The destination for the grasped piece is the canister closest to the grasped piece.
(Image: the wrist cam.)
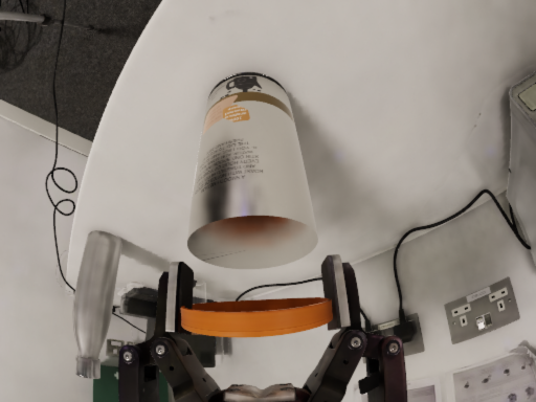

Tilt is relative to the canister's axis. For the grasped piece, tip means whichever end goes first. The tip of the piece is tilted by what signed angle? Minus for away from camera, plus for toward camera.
+14.9°
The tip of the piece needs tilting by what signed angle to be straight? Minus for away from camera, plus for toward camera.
-14.9°
